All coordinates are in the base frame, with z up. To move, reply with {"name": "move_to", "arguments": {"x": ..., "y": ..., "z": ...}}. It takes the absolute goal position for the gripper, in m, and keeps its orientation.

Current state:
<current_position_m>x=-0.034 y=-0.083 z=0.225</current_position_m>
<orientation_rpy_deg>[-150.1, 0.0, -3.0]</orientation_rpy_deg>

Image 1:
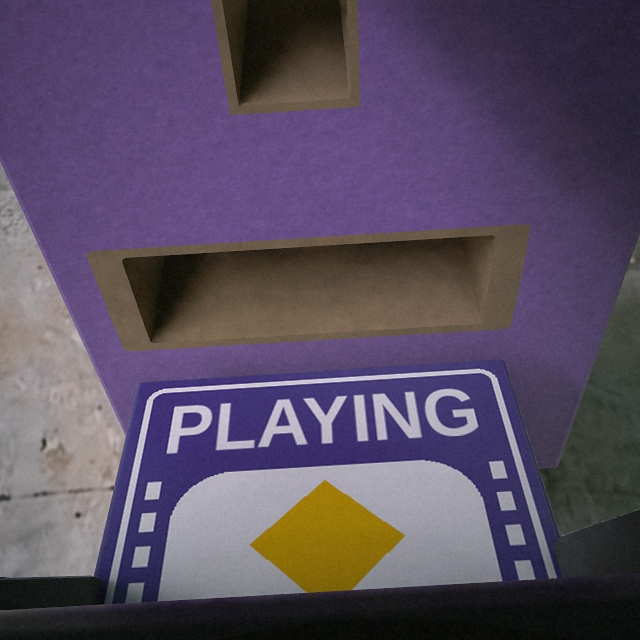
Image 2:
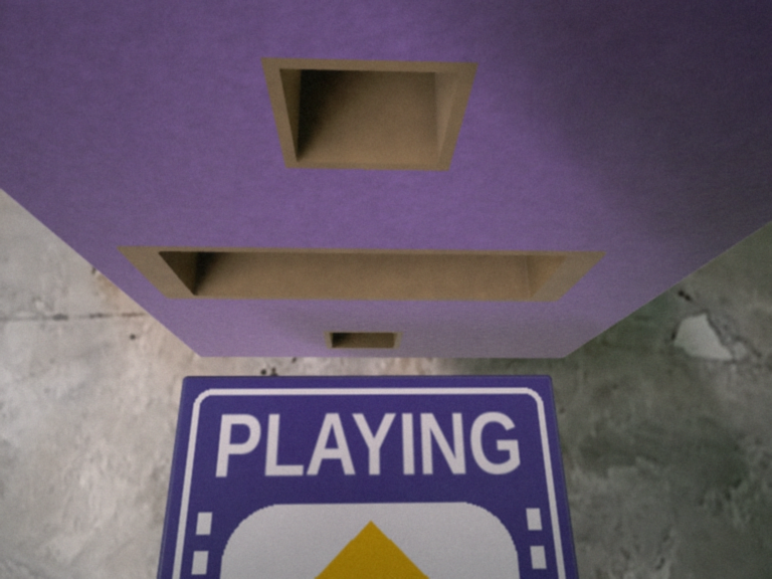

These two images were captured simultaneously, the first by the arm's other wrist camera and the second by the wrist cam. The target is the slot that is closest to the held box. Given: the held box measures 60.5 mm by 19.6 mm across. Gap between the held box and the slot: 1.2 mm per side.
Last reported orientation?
[-150.1, 0.0, -3.0]
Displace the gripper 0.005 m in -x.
{"name": "move_to", "arguments": {"x": -0.039, "y": -0.083, "z": 0.225}}
